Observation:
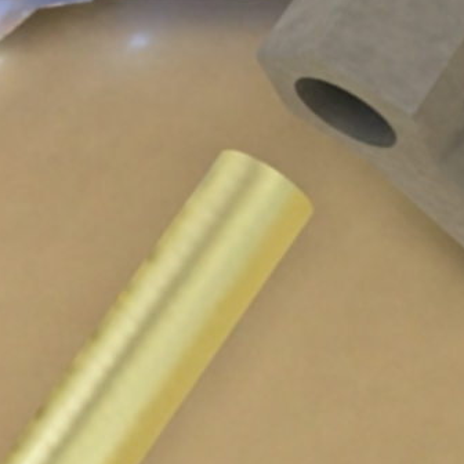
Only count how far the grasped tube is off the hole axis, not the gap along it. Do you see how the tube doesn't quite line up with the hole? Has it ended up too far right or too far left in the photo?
It's ended up too far left.
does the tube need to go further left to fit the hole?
no
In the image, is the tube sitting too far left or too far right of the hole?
Left
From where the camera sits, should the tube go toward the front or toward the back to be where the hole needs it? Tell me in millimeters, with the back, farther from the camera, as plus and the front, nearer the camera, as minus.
+4.5 mm
